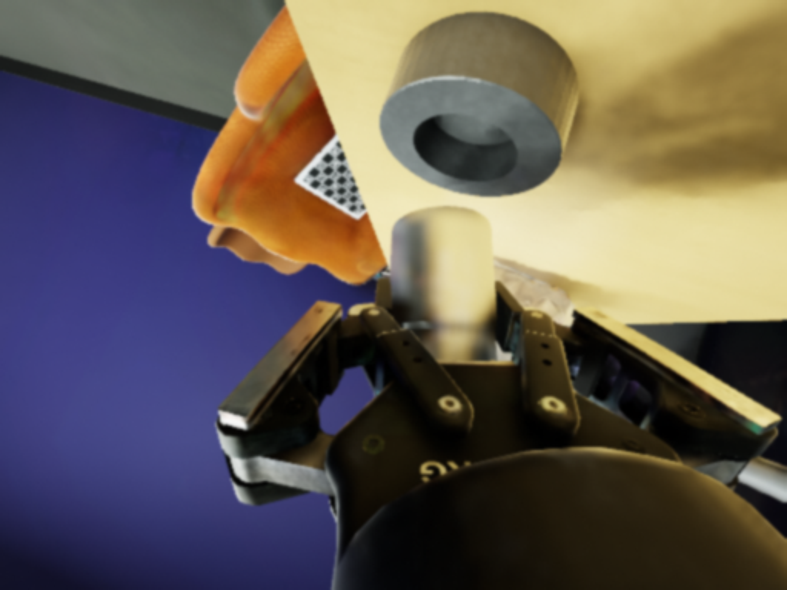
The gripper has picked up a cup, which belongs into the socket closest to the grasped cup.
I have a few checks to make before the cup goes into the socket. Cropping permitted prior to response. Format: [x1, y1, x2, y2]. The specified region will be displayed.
[330, 20, 740, 430]
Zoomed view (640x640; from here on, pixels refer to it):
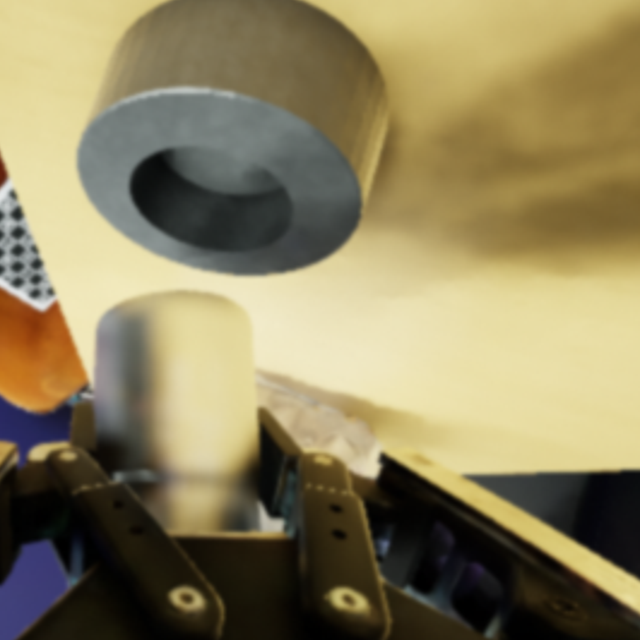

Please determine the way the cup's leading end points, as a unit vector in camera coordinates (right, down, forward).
[0.01, -0.99, 0.16]

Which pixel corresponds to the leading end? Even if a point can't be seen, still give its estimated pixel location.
(171, 318)

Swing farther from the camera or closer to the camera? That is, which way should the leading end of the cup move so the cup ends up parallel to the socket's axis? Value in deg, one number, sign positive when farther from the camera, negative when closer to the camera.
-3

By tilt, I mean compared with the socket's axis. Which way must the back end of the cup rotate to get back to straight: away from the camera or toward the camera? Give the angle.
Away from the camera, 3°

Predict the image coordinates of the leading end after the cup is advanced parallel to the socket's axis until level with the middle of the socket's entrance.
(203, 219)

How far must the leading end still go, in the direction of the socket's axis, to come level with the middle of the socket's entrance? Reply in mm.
38.0 mm

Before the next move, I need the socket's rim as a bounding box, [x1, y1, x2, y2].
[129, 146, 293, 251]

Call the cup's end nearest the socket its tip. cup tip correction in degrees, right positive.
18

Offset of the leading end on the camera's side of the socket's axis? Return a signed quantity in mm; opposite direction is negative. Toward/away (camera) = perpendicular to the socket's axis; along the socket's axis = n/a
-8.0

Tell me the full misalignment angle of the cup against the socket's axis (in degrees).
18
